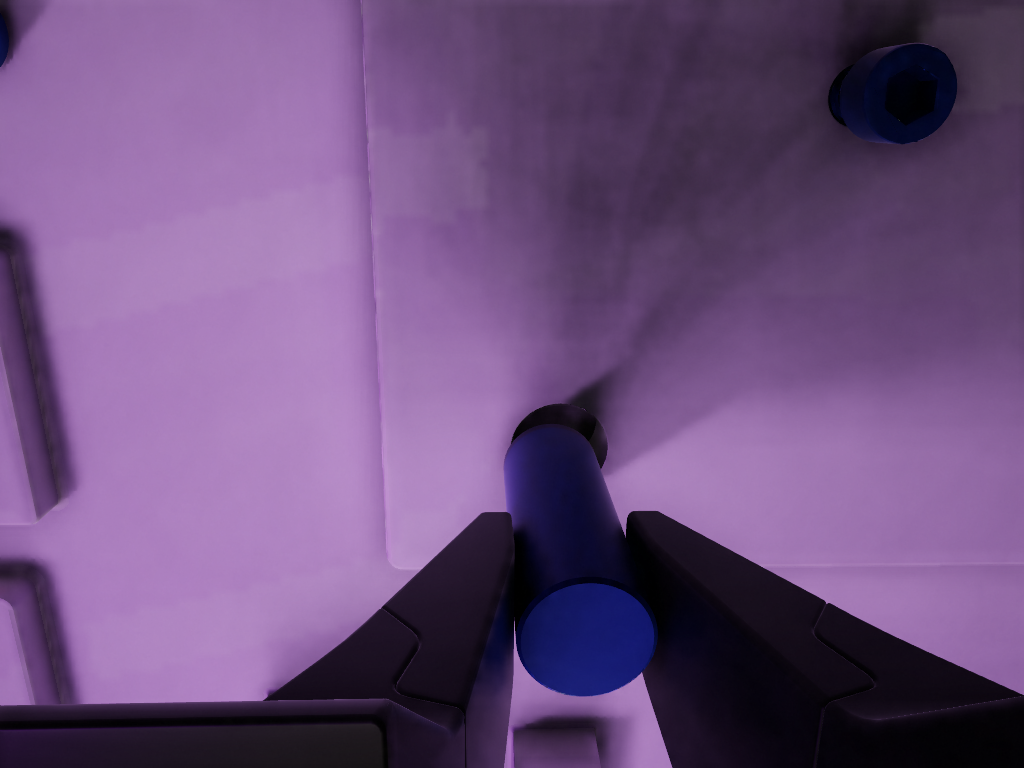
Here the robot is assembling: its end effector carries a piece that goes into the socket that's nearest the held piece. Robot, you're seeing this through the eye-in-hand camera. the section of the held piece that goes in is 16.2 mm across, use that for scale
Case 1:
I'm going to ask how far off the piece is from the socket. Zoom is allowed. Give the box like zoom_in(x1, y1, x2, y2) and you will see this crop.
zoom_in(330, 290, 750, 710)
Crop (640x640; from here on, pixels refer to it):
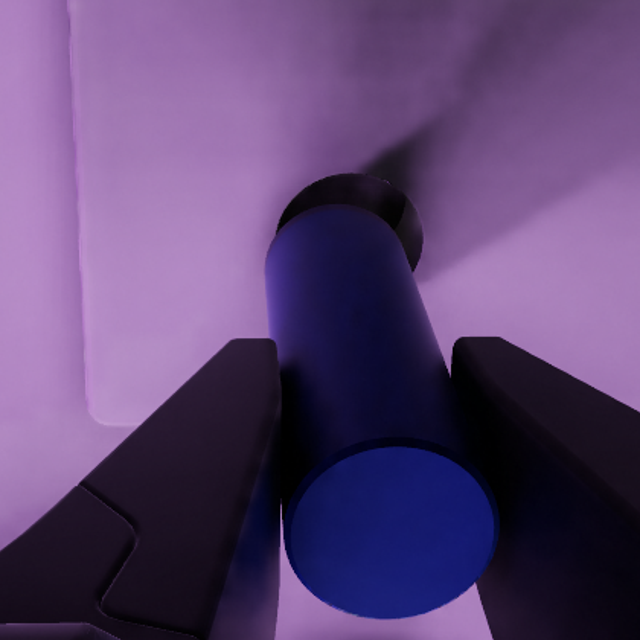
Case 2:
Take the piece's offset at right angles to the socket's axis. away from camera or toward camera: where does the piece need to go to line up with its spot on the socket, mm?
toward camera, 1.8 mm
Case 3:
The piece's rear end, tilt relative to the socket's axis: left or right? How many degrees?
0.1° left
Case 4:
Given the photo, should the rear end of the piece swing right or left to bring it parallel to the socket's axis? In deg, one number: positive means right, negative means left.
0.1
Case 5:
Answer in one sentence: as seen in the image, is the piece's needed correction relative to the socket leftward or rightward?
Its needed correction is rightward.
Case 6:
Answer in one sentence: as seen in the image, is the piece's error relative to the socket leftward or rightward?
Its error is leftward.
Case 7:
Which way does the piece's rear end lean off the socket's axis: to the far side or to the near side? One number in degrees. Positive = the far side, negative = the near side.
-1.3
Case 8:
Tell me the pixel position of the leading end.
(335, 268)
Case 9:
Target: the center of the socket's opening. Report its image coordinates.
(349, 242)
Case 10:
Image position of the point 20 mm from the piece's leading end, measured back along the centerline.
(350, 352)
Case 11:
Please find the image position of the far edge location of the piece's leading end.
(348, 331)
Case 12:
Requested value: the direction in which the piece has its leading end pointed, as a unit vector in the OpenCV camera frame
[-0.03, -0.31, 0.95]
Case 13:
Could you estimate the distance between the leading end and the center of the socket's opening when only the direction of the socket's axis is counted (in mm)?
2.2
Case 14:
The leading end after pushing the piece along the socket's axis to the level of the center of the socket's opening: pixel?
(333, 260)
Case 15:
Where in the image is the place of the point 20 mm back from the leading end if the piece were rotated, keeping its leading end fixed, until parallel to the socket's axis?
(351, 356)
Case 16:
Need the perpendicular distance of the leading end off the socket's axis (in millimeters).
2.8
